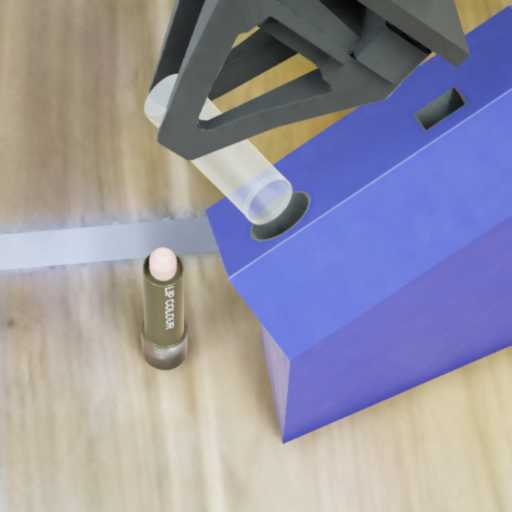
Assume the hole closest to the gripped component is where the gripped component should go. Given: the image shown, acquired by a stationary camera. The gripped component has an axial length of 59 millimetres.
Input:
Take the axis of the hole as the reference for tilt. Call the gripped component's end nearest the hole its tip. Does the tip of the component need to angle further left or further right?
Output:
Further left
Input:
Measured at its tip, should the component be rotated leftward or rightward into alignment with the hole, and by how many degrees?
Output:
Leftward, 7°
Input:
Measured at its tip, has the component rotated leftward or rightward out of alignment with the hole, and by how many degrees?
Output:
Rightward, 7°
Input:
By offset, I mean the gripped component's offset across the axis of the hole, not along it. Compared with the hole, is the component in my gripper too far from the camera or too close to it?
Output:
It's too close to the camera.
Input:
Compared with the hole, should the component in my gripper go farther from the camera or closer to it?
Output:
It should go farther from the camera.
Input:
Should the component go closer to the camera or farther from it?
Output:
Farther
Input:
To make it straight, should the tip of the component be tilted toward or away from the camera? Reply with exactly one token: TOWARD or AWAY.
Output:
TOWARD
